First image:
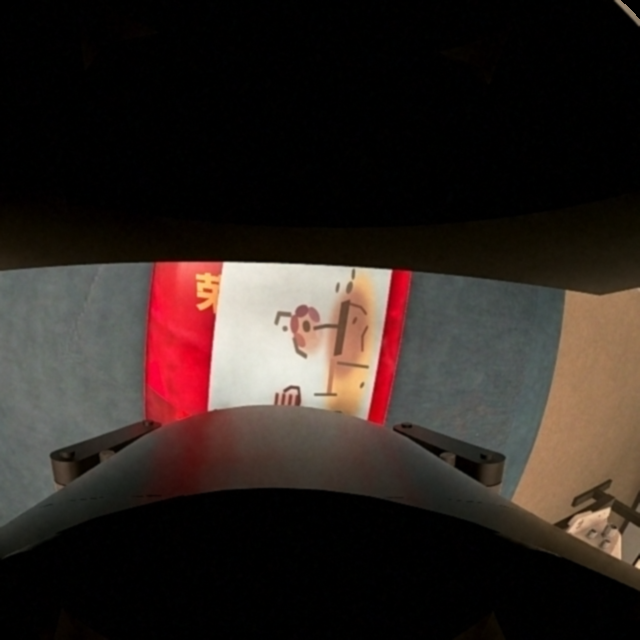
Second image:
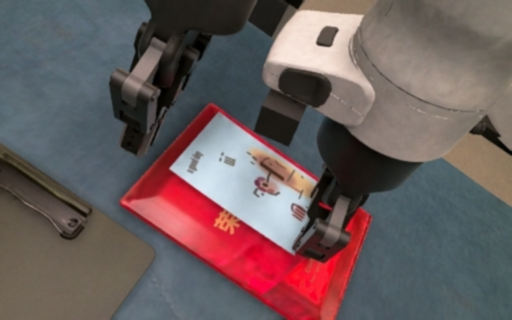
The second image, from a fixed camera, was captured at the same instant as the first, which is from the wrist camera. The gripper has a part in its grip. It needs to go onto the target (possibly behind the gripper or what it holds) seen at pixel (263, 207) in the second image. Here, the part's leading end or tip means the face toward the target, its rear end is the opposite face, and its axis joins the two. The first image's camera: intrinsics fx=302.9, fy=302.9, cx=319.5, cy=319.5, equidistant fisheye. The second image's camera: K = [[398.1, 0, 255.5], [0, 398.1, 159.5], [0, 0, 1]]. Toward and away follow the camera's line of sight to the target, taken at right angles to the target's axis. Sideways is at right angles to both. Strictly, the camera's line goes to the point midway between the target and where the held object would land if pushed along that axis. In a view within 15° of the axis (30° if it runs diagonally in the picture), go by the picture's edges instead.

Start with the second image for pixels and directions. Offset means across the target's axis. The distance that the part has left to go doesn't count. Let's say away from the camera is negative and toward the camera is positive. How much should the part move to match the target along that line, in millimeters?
+12.9 mm
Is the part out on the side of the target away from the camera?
Yes
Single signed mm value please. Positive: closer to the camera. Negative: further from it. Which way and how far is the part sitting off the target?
-12.9
